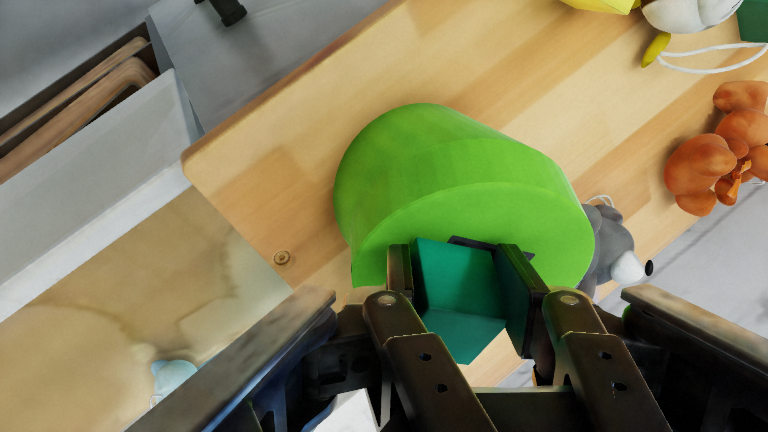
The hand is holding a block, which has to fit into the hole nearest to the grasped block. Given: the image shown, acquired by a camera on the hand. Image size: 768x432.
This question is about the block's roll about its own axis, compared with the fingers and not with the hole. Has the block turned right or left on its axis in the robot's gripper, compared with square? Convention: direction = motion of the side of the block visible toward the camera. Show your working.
Across its leading end, its midline runs from [399, 262] to [471, 275]
Square in the fingers, that would run from [397, 270] to [475, 267]
So it's rolled about 18° right
Answer: right

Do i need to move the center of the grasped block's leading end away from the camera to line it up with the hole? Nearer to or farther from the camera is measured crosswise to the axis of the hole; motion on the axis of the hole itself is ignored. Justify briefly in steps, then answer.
Leading end at [436, 269], hole at [471, 273]
Gap along the axis ≈ 1.6 mm
Pushed straight in, it lands at [435, 265]
Its miss has a component of 14.8 px toward the camera
Scale that way ≈ 1.64 px/mm
Offset = 14.8 / 1.64 = 9.0 mm
Answer: yes

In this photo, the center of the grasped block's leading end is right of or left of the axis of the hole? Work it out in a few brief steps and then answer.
Leading end at [436, 269], hole at [471, 273]
Gap along the axis ≈ 1.6 mm
Pushed straight in, it lands at [435, 265]
Its miss has a component of 33.6 px left
Scale that way ≈ 2.71 px/mm
Offset = 33.6 / 2.71 = 12.4 mm
Answer: left

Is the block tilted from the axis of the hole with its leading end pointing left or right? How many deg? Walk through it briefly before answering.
Leading end at [436, 269]
20 mm back along its center line: [446, 315]
If it were straight, that would be at [444, 315]
The difference has a component of 1.2 px right
At about 2.98 px/mm, that's 1.2 / 2.98 = 0.4 mm
Its tail end leans asin(0.4 / 20) = 1° that way, so its leading end points left
Answer: left, 1 deg

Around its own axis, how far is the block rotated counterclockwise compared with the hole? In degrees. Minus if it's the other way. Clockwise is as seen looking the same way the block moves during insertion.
0

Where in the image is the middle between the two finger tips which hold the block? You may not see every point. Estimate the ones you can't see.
[448, 265]

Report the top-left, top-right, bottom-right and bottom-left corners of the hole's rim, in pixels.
[454, 240], [527, 256], [486, 302], [419, 290]

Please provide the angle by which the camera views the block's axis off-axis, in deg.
52 deg

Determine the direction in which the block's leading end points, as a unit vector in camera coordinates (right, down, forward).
[-0.08, -0.70, 0.70]

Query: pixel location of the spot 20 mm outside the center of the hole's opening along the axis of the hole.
[482, 319]

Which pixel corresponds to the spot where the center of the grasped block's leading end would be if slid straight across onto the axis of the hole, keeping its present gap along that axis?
[472, 277]
